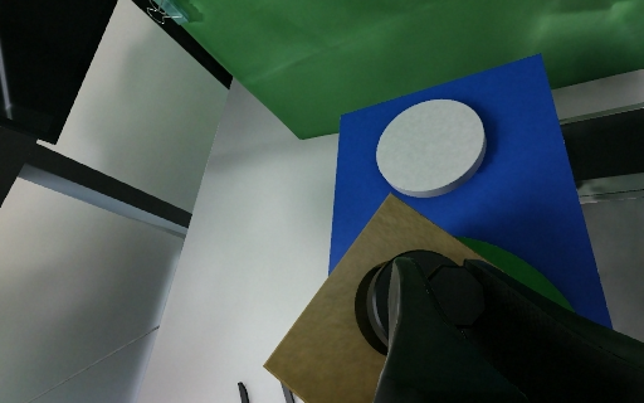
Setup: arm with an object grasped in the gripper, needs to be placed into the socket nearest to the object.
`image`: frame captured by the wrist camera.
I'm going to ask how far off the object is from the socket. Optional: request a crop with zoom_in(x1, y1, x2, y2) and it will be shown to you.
zoom_in(290, 183, 510, 403)
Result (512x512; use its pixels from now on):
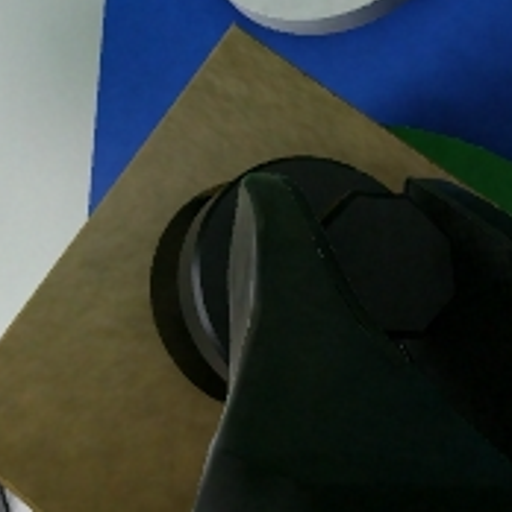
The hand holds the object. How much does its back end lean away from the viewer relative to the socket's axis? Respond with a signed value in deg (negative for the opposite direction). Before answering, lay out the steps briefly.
If it were straight, the object would be seen about 19° from end-on
It's seen about 18° from end-on
Its back end leans 19 - 18 = 1° toward the viewer, so its leading end points away from the viewer
Answer: -1
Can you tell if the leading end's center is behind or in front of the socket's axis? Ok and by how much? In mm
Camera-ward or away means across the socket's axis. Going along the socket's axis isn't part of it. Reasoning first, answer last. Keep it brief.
Leading end at [290, 285], socket at [261, 291]
Gap along the axis ≈ 4.2 mm
Pushed straight in, it lands at [282, 286]
Its miss has a component of 21.7 px away from the viewer
Scale that way ≈ 5.14 px/mm
Offset = 21.7 / 5.14 = 4.2 mm
Answer: behind, 4.2 mm
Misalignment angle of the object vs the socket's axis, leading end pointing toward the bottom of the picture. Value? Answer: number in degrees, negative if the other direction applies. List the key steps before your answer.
Leading end at [290, 285]
30 mm back along its center line: [351, 270]
If it were straight, that would be at [355, 277]
The difference has a component of 6.6 px toward the top of the picture
At about 7.12 px/mm, that's 6.6 / 7.12 = 0.9 mm
Its back end leans asin(0.9 / 30) = 2° that way, so its leading end points toward the bottom of the picture
Answer: 2
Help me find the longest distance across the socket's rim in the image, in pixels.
241 px
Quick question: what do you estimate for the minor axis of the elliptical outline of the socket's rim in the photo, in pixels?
216 px
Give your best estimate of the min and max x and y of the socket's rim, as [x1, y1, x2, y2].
[149, 179, 372, 414]
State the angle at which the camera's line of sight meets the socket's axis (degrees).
17 deg
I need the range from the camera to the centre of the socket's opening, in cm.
15.7 cm
